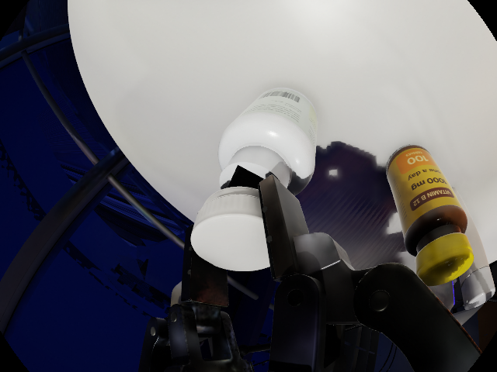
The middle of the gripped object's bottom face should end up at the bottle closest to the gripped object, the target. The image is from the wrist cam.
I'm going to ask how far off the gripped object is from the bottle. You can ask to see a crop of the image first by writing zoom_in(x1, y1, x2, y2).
zoom_in(180, 130, 330, 280)
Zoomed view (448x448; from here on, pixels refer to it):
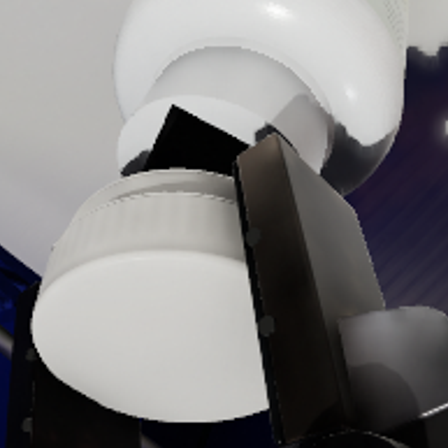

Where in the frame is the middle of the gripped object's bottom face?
[183, 263]

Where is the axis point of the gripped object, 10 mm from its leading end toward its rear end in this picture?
[179, 315]

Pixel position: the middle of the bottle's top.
[210, 181]

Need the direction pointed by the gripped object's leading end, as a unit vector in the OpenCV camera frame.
[0.03, -0.61, 0.79]

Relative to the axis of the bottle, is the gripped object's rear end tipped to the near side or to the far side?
Near side

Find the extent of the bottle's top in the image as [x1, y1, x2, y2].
[118, 94, 312, 251]

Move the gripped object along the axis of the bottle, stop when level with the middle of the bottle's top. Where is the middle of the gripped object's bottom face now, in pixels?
[207, 211]

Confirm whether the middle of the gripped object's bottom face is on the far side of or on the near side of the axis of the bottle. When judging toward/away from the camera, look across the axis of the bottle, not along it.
Far side

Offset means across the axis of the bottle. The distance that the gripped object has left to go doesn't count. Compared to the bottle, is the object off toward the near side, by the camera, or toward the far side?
Toward the far side, 6.7 mm.

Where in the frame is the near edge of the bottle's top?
[244, 107]

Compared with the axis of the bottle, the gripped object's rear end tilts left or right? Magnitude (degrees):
14° right

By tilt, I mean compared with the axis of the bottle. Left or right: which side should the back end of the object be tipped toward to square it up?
Left
